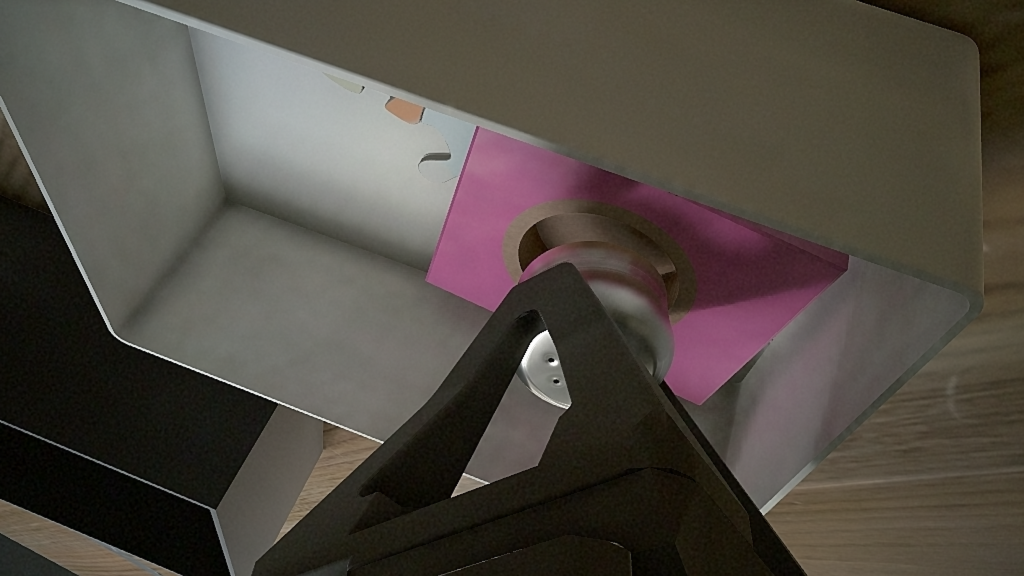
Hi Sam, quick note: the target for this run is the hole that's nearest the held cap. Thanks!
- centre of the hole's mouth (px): (596, 273)
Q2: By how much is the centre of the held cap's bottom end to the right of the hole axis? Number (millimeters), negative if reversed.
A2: +0.9
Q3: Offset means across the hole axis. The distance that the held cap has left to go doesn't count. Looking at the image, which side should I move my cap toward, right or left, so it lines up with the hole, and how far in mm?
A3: Left, 0.9 mm
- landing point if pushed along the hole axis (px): (598, 278)
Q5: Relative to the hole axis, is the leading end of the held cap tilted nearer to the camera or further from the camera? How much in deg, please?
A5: further, 13.8°
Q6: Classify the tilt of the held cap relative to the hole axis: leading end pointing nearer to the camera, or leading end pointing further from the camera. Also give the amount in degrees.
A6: further, 13.8°
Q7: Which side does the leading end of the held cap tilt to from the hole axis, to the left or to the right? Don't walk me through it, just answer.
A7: left
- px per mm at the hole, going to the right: 4.5
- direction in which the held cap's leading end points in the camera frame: [0.08, -0.64, 0.77]
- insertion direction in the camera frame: [0.32, -0.74, 0.59]
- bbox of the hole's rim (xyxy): [518, 212, 678, 325]
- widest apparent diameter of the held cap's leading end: 151 px
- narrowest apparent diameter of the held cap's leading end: 114 px
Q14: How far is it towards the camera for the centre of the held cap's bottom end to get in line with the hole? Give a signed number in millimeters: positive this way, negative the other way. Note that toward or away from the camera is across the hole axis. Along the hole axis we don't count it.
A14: +1.7
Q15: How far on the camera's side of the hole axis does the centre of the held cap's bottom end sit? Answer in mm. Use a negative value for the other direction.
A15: -1.7
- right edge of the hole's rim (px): (675, 300)
